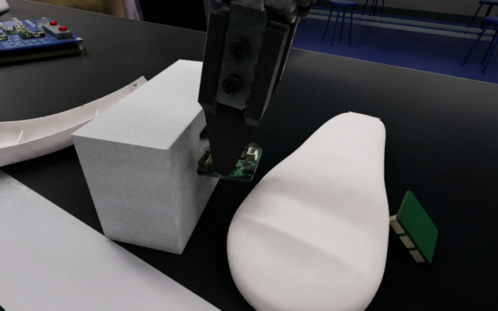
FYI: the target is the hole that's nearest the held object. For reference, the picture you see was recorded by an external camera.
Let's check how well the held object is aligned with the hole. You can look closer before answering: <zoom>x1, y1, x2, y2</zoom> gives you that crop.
<zoom>110, 80, 290, 260</zoom>
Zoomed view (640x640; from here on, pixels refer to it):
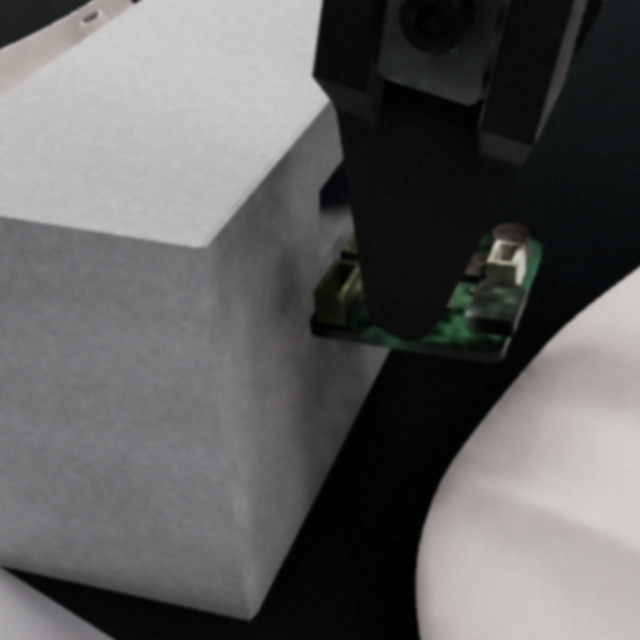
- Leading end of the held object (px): [341, 259]
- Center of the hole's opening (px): [356, 176]
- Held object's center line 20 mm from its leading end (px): [499, 281]
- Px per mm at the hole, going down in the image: 7.5
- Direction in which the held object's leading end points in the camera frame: [-0.97, -0.13, 0.20]
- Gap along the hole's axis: 0.003 m
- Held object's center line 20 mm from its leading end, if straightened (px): [500, 284]
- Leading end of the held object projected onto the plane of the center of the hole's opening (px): [317, 255]
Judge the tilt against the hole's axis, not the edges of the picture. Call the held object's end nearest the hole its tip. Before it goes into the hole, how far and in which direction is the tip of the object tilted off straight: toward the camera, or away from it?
2° away from the camera
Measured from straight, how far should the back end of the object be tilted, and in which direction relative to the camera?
2°, away from the camera
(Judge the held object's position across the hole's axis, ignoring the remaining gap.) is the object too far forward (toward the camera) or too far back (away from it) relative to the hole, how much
too far forward, 11 mm
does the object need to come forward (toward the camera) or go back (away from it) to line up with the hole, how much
back, 11 mm
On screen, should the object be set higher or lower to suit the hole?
higher
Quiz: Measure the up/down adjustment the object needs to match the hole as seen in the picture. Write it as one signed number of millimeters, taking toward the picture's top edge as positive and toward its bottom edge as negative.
+11 mm
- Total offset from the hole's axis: 0.015 m
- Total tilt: 2°
